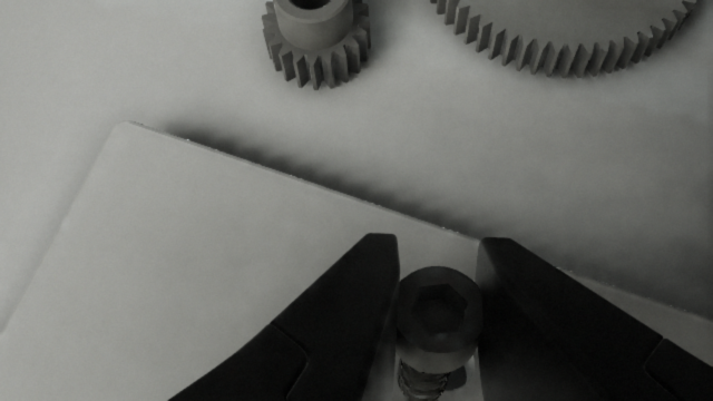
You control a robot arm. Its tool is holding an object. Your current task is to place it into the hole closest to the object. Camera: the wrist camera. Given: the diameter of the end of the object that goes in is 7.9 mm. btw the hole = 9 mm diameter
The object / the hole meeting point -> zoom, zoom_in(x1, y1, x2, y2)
zoom_in(300, 201, 500, 401)
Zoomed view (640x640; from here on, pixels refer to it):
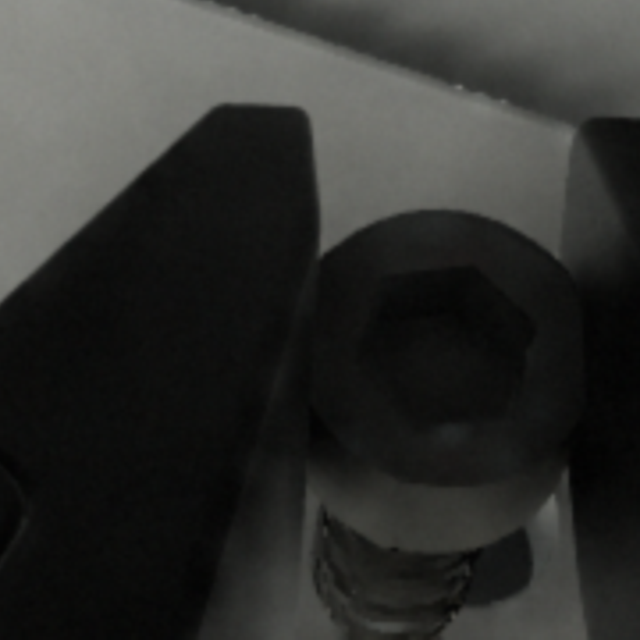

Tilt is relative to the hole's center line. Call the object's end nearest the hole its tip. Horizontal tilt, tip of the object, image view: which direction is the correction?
Right

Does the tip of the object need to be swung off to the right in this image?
Yes.

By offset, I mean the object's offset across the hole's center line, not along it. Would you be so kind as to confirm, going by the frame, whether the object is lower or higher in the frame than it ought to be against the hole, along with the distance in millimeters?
Lower, 3.9 mm

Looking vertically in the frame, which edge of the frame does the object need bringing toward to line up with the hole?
The top edge

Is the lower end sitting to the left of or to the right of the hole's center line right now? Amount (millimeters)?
4.7 mm left

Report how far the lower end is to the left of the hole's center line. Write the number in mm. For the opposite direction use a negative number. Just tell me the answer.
4.7

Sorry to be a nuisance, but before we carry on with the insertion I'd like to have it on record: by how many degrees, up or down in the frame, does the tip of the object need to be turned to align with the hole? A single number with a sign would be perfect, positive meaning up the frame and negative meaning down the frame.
+9°
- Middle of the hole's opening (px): (470, 517)
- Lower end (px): (389, 569)
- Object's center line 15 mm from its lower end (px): (416, 461)
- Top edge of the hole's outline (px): (467, 432)
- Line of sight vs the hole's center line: 11°

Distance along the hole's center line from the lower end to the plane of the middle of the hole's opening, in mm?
Can't tell exactly from nearly end-on: probably 0 to 12 mm. A side view would settle it.
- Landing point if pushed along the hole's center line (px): (383, 593)
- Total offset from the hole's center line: 6.1 mm
